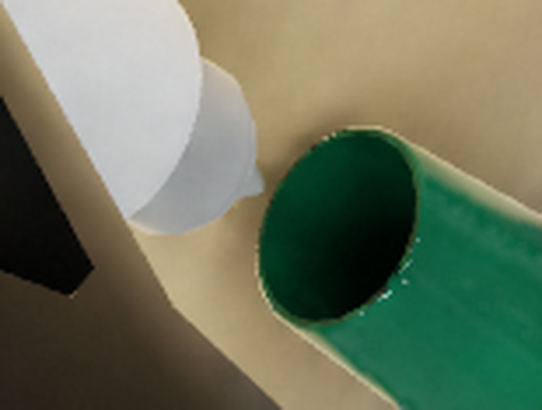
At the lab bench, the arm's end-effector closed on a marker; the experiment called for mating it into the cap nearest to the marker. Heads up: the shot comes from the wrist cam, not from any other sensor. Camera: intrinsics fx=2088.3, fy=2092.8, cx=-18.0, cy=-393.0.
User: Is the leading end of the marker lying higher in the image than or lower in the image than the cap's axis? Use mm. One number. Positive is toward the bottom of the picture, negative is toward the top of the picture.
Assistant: 0.7
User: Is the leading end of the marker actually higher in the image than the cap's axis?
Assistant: no
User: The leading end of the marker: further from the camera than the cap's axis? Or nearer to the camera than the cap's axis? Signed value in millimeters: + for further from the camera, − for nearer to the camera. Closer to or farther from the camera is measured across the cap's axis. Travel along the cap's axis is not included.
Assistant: 0.7
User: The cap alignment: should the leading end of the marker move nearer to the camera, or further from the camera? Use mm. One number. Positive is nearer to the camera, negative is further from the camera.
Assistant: 0.7
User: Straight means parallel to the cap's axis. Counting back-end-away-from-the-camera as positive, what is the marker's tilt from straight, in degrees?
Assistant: -5 degrees
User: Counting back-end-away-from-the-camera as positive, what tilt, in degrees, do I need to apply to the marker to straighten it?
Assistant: 5 degrees
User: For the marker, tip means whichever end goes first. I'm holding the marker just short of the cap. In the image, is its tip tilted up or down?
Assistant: Up
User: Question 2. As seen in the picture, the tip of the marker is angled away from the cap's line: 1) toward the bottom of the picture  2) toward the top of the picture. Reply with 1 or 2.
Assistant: 2
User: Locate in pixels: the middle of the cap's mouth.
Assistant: [337, 225]
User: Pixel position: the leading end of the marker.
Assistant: [258, 186]
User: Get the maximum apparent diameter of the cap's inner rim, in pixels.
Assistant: 199
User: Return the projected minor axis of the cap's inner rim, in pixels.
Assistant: 140
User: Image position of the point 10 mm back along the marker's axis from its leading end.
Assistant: [161, 137]
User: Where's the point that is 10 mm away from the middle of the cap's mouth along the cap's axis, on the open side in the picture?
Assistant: [243, 164]
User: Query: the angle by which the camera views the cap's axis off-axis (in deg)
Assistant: 47
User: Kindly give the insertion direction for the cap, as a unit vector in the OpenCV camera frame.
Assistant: [0.71, 0.55, 0.44]
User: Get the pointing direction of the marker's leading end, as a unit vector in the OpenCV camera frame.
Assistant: [0.71, 0.47, 0.53]
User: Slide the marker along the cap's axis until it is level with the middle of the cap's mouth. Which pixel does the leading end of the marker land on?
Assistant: [326, 230]
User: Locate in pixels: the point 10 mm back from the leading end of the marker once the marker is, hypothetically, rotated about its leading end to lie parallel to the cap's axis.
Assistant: [160, 123]
